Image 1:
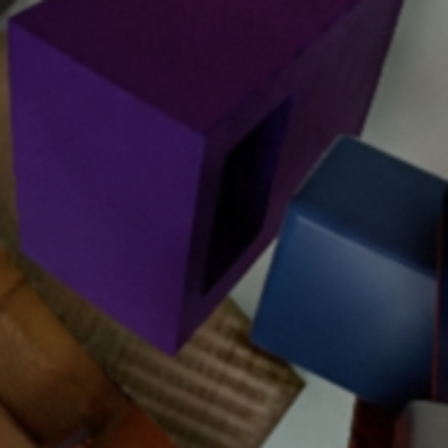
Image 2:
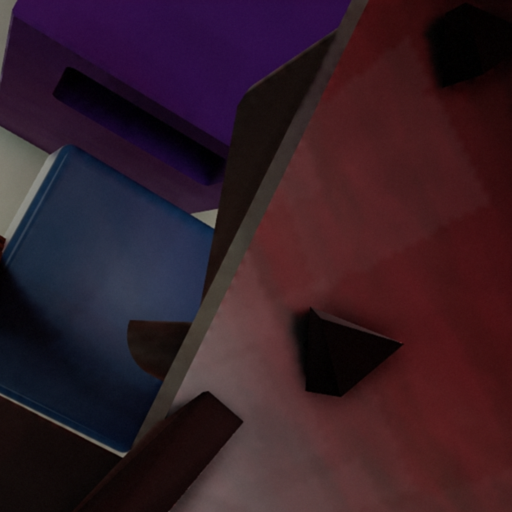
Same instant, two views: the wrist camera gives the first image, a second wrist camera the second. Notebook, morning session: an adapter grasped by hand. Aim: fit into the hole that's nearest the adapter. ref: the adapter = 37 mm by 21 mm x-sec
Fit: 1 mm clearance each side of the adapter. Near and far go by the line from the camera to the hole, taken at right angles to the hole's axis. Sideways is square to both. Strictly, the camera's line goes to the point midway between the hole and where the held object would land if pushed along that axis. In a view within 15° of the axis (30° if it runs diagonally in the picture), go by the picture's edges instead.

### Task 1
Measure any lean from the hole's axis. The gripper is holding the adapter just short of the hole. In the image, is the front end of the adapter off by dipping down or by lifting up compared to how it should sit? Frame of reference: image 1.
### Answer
down
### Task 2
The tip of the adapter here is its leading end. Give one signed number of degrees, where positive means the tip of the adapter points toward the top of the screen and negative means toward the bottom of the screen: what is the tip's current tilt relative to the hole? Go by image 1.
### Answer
-2.0
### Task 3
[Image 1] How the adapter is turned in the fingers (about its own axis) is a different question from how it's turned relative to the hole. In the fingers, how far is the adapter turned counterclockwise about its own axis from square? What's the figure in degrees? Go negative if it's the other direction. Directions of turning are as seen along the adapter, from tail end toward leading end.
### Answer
-1.8
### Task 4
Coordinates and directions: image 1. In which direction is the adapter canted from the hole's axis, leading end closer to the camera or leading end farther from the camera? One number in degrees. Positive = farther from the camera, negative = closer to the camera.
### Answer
-2.6
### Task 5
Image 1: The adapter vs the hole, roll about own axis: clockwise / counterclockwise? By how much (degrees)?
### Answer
clockwise, 2.1°
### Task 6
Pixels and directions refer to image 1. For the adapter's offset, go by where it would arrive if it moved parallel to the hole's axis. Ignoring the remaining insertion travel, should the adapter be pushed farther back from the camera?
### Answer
Yes.
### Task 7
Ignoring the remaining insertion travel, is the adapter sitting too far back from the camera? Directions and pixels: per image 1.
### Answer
No.
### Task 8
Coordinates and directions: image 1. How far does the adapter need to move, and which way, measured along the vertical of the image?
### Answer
2.2 mm toward the top
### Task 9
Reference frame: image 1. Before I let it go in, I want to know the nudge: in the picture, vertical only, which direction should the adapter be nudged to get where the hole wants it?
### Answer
Up
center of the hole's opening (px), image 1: (245, 200)
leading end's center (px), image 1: (285, 237)
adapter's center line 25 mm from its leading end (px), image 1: (421, 302)
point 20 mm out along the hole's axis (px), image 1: (342, 252)
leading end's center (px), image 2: (146, 190)
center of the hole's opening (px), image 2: (144, 132)
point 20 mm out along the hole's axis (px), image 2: (97, 221)
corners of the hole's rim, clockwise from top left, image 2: (67, 64), (249, 174), (205, 186), (51, 95)
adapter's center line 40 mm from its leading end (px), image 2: (42, 378)
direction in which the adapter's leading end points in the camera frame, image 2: [0.48, -0.87, 0.03]
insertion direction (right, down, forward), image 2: [0.46, -0.88, 0.08]
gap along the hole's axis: 11.5 mm
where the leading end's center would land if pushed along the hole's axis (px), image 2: (174, 137)
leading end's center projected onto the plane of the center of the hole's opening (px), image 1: (228, 204)
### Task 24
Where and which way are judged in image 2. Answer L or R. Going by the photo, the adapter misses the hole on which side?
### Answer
R
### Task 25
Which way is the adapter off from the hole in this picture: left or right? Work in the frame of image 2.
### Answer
right
